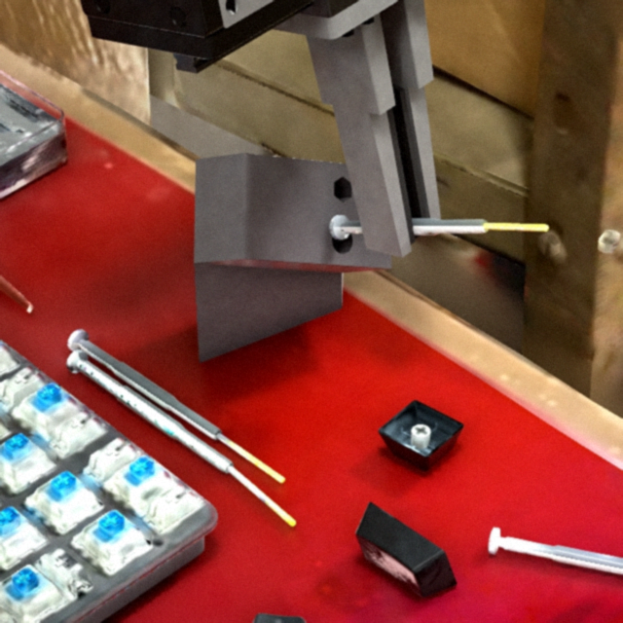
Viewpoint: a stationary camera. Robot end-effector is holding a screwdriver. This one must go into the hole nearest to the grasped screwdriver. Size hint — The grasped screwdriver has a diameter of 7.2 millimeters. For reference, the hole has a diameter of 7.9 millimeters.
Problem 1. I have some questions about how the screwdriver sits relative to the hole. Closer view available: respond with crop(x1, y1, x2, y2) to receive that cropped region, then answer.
crop(290, 180, 390, 280)
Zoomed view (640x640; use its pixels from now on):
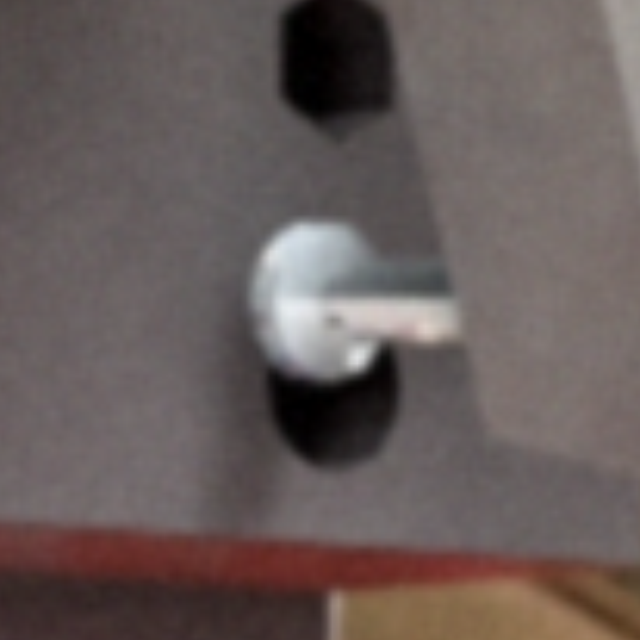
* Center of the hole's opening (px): [333, 385]
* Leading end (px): [301, 302]
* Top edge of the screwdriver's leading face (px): [297, 223]
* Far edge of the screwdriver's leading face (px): [358, 297]
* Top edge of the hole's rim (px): [326, 299]
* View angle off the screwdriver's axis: 44°
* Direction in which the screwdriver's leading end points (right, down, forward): [-0.68, -0.02, 0.73]
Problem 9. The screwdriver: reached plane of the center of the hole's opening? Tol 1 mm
Yes
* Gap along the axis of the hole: 0.000 m
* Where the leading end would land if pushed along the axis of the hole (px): [297, 302]
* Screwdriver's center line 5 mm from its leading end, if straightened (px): [371, 295]
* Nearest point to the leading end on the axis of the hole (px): [337, 385]
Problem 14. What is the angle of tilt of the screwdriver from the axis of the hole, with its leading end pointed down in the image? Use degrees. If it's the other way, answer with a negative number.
-4
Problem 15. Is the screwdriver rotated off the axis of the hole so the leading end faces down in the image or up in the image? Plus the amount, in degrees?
Up, 4°
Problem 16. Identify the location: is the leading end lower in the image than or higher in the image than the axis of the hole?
Higher
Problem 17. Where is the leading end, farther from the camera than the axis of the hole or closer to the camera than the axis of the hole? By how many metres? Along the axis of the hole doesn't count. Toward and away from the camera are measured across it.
Closer, 0.002 m
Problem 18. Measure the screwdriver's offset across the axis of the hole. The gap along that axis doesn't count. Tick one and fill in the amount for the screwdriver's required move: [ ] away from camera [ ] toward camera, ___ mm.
Away from camera, 2 mm
